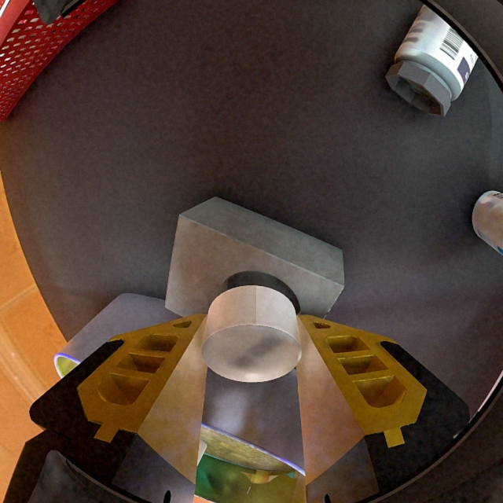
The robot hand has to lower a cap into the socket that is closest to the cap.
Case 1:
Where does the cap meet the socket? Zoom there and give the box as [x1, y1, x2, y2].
[190, 220, 360, 390]
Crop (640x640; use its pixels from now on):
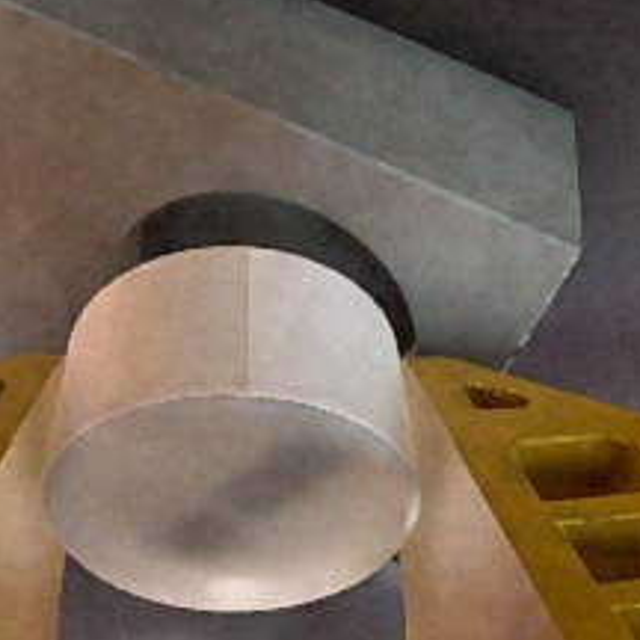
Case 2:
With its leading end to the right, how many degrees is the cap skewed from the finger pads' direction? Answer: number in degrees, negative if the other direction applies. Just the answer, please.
0
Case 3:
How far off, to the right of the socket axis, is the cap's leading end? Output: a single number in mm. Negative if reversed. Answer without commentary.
0
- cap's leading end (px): (232, 371)
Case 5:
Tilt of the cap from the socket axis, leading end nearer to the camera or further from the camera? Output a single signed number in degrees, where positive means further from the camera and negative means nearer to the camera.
-1
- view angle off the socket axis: 40°
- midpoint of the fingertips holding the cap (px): (234, 399)
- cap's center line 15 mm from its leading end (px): (231, 484)
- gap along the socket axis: 7 mm
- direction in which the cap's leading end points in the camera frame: [0.01, -0.51, 0.86]
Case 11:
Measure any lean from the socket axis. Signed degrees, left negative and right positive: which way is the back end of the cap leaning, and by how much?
+18°
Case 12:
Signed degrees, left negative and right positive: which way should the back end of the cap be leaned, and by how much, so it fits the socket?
-18°
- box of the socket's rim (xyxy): [103, 192, 415, 456]
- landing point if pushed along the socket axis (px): (251, 332)
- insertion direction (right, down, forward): [0.29, -0.39, 0.87]
